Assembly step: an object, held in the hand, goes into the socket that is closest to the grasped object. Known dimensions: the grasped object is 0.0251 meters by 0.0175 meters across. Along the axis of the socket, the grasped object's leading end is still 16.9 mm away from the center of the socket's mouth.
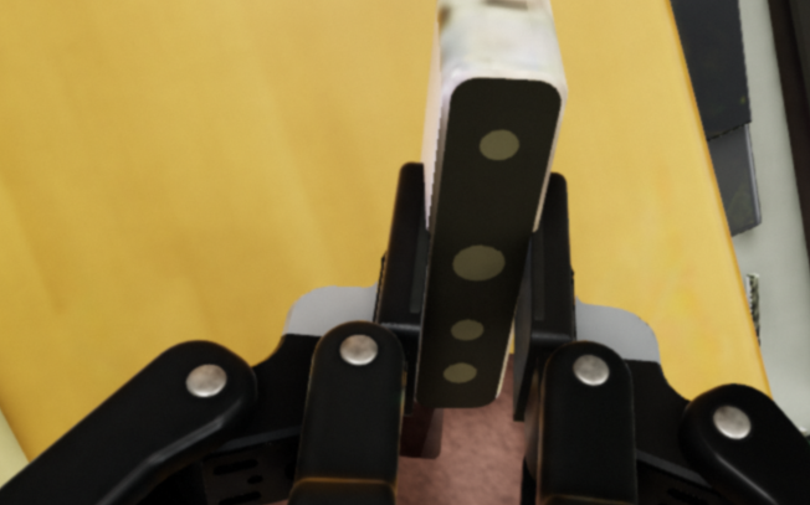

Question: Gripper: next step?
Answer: Tilt the object's rear end 5 deg right and 9 deg to the far side, pivoting on its leading end. Roll it 7 deg clockwise, as seen from its rear end. Move the object 7.1 mm left. Then guide it straight in.
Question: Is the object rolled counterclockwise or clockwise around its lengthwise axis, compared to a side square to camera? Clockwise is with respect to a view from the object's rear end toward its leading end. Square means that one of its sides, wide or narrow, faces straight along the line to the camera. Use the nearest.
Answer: Counterclockwise
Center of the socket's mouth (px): [400, 404]
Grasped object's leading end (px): [450, 357]
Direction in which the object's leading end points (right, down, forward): [-0.13, 0.73, 0.67]
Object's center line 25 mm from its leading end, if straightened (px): [477, 264]
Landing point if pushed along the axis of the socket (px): [433, 413]
